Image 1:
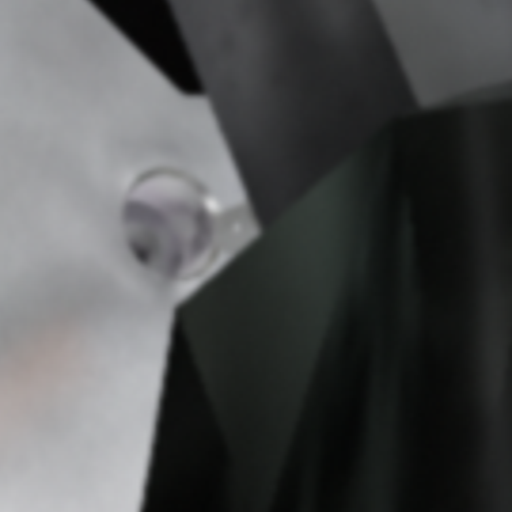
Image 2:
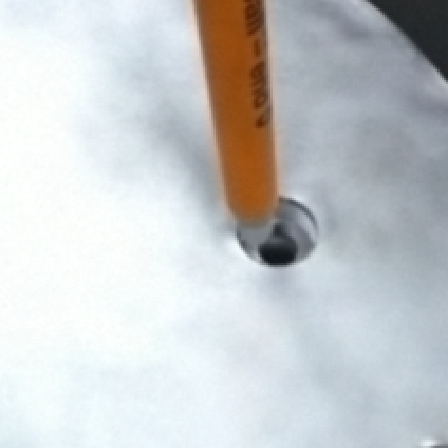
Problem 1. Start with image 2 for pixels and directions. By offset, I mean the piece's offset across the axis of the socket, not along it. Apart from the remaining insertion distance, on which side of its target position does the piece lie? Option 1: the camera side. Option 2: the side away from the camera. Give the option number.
1
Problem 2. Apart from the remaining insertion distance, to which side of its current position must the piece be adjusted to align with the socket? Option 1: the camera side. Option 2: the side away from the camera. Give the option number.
2
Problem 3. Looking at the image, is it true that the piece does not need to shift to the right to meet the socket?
No
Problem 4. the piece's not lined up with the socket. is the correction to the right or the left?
to the right
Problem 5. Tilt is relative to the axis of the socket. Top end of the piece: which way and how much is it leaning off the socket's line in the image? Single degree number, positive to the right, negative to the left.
-1.7°
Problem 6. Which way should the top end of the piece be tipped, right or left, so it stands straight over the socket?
It should be tipped right.
